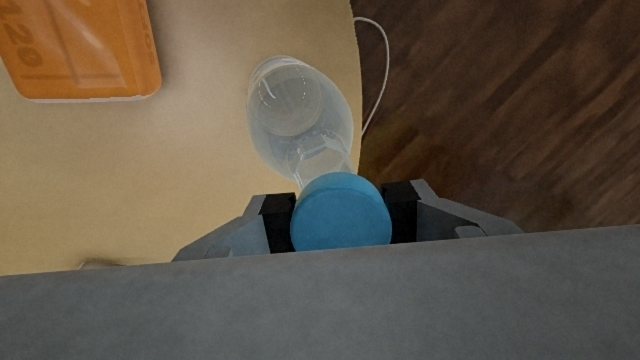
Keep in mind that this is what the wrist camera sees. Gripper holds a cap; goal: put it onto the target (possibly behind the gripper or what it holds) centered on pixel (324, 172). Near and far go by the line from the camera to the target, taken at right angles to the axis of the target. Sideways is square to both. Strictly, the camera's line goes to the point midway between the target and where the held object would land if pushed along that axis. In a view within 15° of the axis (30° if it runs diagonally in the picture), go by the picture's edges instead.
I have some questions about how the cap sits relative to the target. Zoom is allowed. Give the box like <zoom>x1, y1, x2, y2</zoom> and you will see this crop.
<zoom>240, 120, 430, 310</zoom>
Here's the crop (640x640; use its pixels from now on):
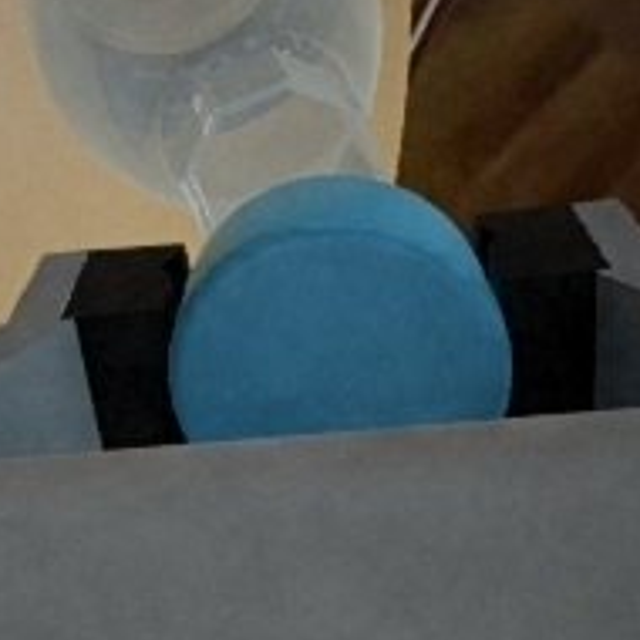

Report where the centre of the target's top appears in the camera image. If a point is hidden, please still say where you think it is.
[285, 177]

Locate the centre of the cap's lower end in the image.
[334, 314]

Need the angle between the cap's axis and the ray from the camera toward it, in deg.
24 degrees

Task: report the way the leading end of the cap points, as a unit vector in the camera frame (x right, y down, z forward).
[0.04, -0.31, 0.95]

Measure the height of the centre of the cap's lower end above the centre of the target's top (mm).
23.7 mm

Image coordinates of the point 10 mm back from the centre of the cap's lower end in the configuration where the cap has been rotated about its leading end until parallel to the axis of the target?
[362, 370]

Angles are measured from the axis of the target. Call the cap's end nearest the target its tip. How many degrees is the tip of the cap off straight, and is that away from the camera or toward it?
13°, away from the camera

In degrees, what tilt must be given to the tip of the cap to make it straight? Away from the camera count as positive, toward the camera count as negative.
-13°

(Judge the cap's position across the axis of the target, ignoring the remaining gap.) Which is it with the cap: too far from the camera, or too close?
Too far from the camera, 4.5 mm.

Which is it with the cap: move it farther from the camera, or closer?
Move it closer to the camera, 4.5 mm.

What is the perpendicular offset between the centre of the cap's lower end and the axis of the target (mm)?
4.9 mm
